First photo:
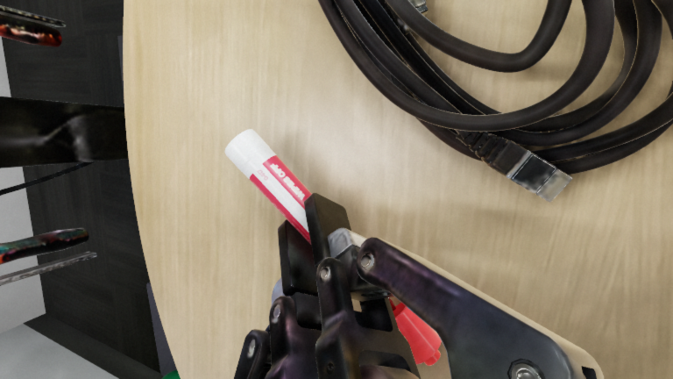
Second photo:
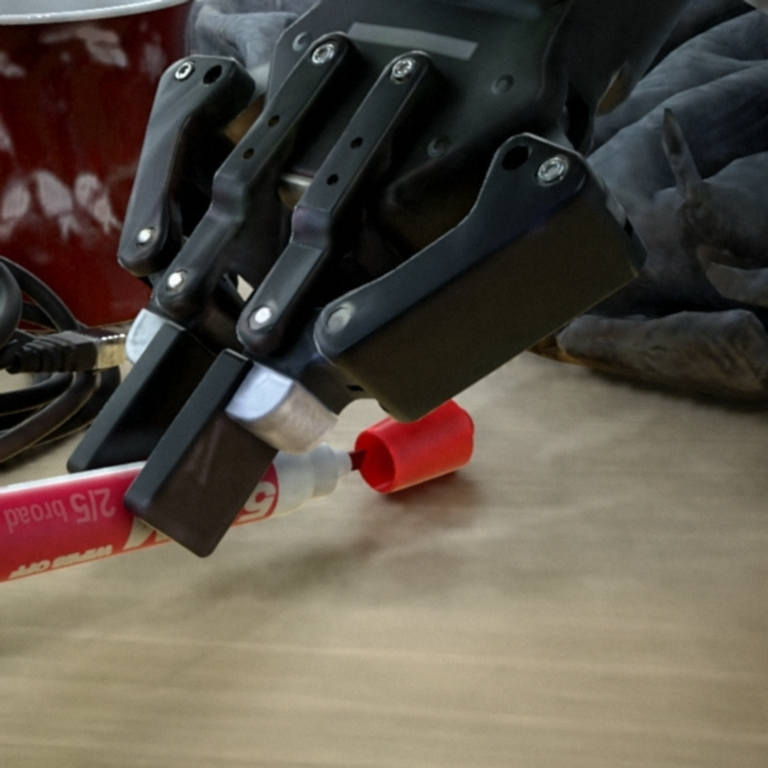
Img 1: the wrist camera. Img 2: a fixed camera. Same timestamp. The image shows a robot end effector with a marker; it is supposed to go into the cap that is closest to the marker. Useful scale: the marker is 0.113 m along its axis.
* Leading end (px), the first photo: (394, 308)
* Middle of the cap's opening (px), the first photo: (395, 311)
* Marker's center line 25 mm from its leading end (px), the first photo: (359, 272)
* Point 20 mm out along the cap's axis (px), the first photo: (369, 279)
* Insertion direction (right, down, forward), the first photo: [0.64, 0.76, -0.15]
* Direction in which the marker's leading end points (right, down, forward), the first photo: [0.68, 0.73, 0.02]
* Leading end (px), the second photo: (364, 455)
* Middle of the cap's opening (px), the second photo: (375, 461)
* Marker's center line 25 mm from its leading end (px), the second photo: (277, 473)
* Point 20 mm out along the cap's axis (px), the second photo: (308, 490)
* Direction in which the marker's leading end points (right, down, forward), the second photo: [0.75, -0.12, 0.65]
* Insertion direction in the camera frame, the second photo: [0.74, -0.29, 0.61]
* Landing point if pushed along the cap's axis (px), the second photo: (371, 452)
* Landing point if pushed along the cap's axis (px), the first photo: (397, 312)

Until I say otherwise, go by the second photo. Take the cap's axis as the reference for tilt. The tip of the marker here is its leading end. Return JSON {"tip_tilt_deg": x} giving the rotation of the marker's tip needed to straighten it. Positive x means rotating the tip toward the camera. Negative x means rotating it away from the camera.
{"tip_tilt_deg": 4.3}

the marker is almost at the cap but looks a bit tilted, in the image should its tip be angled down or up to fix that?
its tip should be angled up.
